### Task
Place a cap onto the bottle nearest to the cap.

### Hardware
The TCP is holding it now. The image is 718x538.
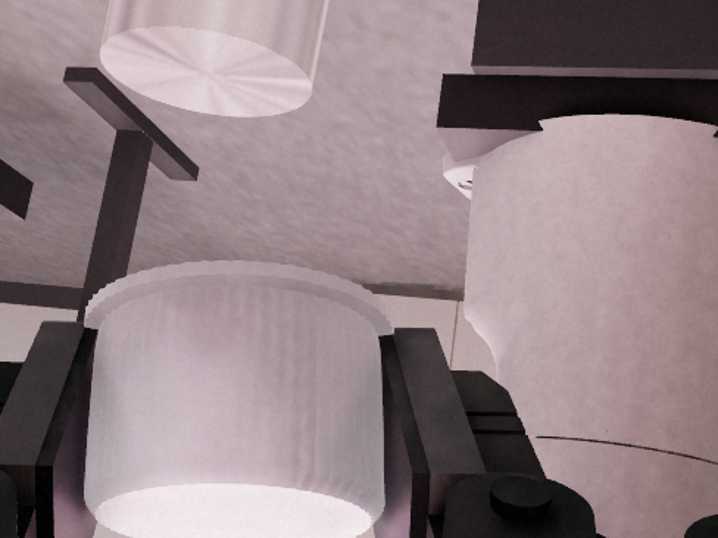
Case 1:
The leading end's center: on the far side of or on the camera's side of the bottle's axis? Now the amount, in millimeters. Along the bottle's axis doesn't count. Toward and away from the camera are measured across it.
Camera's side, 1 mm
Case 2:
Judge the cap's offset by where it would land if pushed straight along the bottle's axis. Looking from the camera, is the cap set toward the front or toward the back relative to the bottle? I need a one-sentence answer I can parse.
It is set toward the front.
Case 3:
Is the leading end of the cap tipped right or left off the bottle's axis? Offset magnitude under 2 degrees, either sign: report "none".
Left
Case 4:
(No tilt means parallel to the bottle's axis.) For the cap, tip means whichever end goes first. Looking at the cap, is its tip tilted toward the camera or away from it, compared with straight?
away
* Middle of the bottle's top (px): [205, 76]
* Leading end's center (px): [239, 322]
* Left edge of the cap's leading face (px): [84, 313]
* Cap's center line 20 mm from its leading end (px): [233, 501]
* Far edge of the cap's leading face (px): [229, 374]
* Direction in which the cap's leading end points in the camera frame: [0.03, -0.87, 0.50]
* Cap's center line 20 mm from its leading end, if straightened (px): [208, 503]
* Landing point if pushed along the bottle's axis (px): [279, 86]
